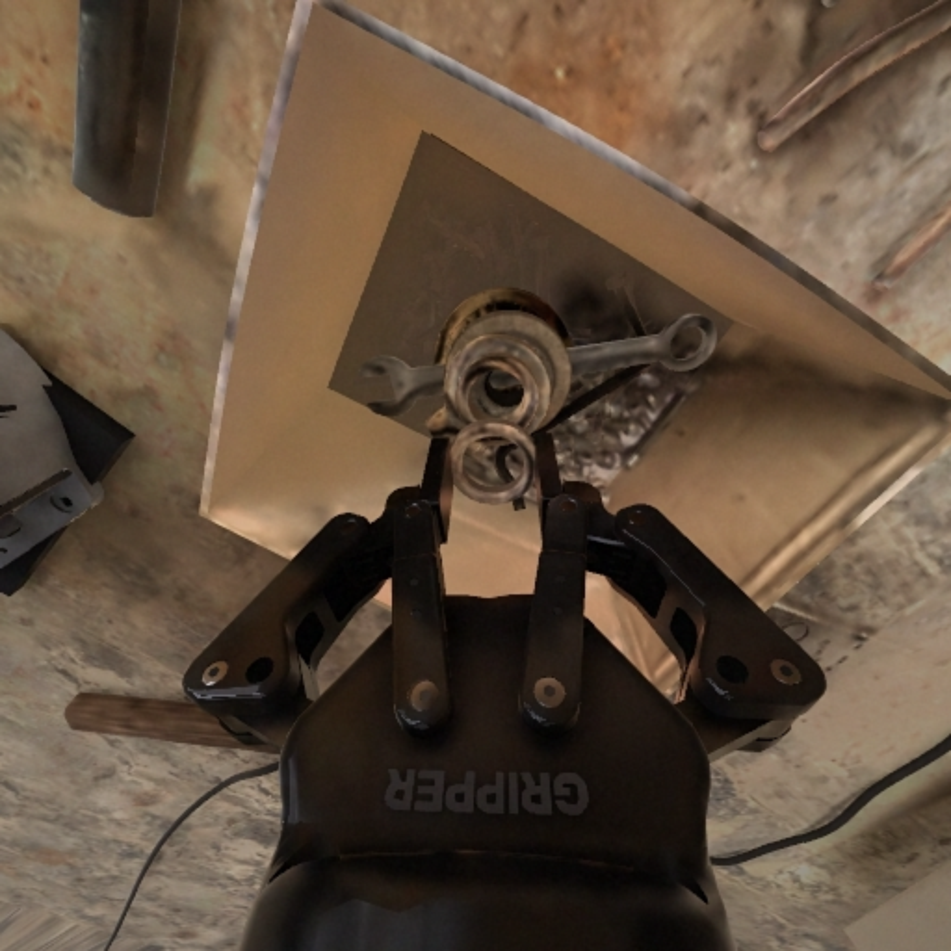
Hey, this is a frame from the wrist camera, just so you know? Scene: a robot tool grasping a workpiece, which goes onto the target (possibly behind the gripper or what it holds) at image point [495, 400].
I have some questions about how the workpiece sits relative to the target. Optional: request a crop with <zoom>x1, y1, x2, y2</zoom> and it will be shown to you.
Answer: <zoom>370, 310, 600, 540</zoom>
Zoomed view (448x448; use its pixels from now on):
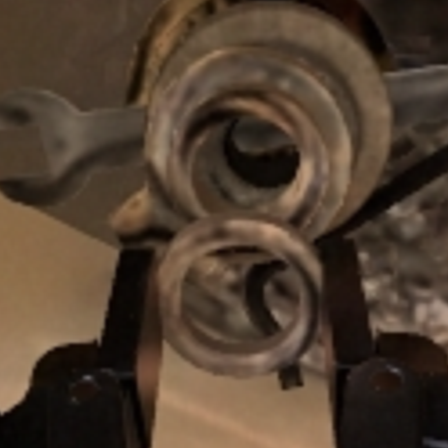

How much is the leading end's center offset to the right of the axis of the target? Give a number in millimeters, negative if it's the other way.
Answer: -1

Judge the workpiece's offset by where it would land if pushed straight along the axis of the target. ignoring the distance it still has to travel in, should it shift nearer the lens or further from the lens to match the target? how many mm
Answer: nearer the lens, 19 mm

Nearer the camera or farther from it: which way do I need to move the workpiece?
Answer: Nearer the camera.

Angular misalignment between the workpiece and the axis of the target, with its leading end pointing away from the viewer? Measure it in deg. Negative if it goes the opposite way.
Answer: +1
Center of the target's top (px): (245, 176)
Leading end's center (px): (240, 291)
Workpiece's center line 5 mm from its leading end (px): (240, 302)
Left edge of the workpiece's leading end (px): (154, 289)
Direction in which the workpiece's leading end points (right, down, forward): [0.05, -0.48, 0.88]
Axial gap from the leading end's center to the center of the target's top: 16 mm
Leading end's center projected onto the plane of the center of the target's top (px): (241, 257)
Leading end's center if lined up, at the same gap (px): (245, 205)
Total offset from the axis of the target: 19 mm
